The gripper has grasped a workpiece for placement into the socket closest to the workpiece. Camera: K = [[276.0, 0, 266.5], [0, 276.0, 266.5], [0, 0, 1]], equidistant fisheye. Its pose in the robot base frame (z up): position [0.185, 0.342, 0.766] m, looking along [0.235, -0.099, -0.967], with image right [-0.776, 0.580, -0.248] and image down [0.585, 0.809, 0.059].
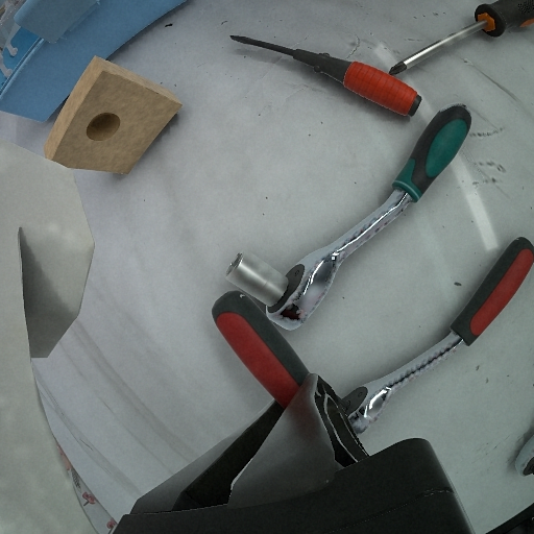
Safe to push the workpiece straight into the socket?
No. Move the workpiece 6.8 mm left. Then slide it straight in.
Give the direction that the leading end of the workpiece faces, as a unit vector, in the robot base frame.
[0.01, -1.00, 0.02]
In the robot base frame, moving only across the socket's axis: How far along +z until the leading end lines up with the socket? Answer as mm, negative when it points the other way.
+2.9
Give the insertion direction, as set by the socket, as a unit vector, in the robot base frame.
[0.00, -1.00, 0.00]
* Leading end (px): [222, 296]
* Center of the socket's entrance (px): [103, 127]
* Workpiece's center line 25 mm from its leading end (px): [259, 346]
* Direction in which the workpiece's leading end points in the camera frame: [-0.59, -0.80, 0.08]
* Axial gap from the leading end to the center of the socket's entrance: 113.9 mm
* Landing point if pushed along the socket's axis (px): [113, 120]
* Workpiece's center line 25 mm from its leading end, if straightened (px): [258, 347]
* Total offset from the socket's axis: 6.9 mm
